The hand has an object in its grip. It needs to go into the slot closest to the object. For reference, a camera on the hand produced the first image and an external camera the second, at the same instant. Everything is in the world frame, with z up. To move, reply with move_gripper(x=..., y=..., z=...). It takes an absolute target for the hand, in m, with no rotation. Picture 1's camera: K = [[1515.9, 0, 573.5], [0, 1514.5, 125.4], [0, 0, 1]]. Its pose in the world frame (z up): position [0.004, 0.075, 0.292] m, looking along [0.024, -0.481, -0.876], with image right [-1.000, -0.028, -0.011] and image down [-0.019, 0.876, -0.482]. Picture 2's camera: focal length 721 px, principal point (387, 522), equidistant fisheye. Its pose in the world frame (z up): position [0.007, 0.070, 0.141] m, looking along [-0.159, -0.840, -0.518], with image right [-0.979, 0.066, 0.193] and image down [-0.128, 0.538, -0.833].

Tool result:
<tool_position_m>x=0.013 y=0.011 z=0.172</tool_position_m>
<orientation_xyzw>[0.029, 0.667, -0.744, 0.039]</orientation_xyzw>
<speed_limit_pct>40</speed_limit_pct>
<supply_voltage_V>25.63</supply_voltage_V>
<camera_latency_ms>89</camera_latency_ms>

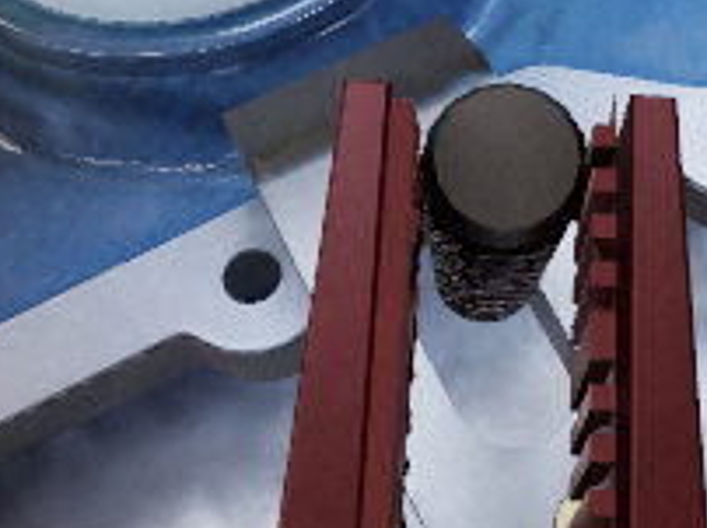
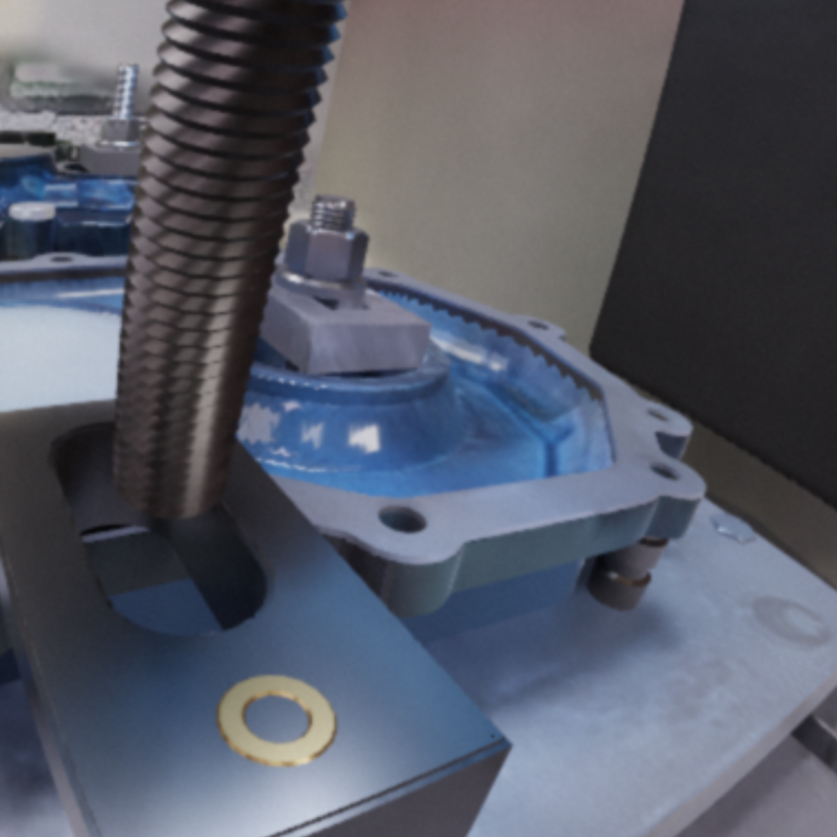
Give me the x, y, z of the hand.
x=0.013 y=0.011 z=0.172
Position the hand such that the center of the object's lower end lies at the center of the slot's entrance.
move_gripper(x=0.016, y=0.013, z=0.168)
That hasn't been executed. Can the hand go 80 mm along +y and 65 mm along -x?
move_gripper(x=-0.052, y=0.091, z=0.172)
